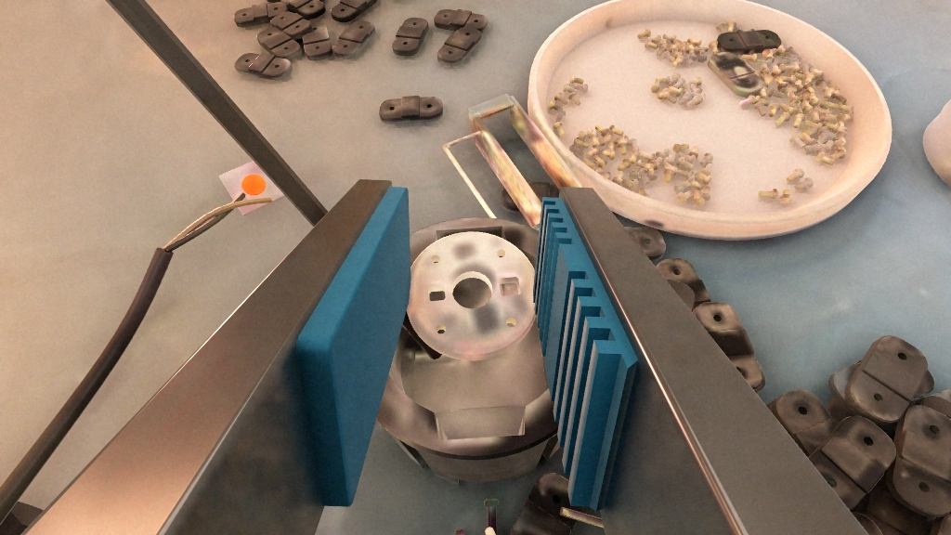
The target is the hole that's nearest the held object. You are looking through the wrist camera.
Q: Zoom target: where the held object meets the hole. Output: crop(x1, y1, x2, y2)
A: crop(250, 125, 660, 535)
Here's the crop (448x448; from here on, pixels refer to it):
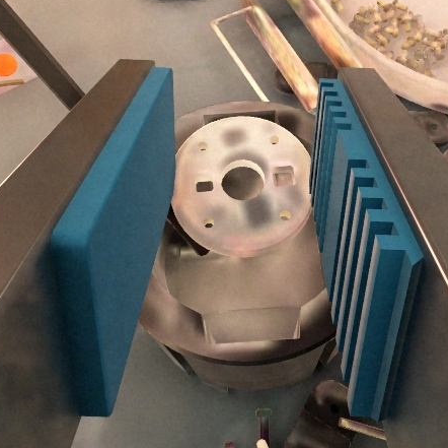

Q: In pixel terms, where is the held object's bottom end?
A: [242, 186]

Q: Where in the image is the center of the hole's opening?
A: [244, 212]

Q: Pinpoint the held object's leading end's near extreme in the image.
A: [249, 257]

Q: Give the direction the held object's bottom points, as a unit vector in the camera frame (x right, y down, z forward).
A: [-0.01, 0.44, 0.90]

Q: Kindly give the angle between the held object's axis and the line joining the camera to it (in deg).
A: 22°

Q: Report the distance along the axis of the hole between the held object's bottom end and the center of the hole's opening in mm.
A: 2.5 mm

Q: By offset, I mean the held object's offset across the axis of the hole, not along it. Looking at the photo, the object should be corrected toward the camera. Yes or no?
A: Yes

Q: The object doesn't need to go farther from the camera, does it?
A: No, it doesn't.

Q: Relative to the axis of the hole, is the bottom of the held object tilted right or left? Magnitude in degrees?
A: left, 3°

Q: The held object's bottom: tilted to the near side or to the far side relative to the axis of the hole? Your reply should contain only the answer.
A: far side

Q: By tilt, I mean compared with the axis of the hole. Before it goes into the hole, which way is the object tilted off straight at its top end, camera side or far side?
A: Camera side
